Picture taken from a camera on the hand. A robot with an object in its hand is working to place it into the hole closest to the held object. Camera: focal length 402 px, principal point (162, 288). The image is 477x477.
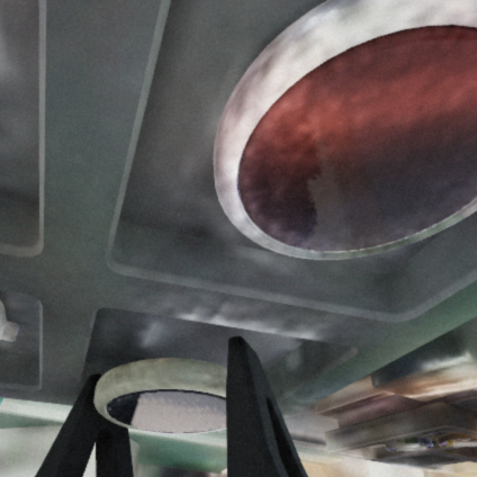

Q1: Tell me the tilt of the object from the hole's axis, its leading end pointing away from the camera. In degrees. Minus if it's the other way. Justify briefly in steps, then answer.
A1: If it were straight, the object would be seen about 70° from end-on
It's seen about 69° from end-on
Its tail end leans 70 - 69 = 1° towards the camera, so its leading end points away from the camera
Answer: +1

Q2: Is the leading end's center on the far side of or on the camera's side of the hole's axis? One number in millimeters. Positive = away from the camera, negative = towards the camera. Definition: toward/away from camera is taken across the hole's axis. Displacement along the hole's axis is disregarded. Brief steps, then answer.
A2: Leading end at (174, 386), hole at (196, 376)
Gap along the axis ≈ 2.1 mm
Pushed straight in, it lands at (174, 379)
Its miss has a component of 3.8 px away from the camera
Scale that way ≈ 1.26 px/mm
Offset = 3.8 / 1.26 = 3.0 mm
Answer: +3.0
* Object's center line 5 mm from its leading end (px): (173, 402)
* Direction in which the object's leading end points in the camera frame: [0.03, -0.82, 0.57]
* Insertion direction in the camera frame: [0.04, -0.83, 0.56]
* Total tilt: 1°
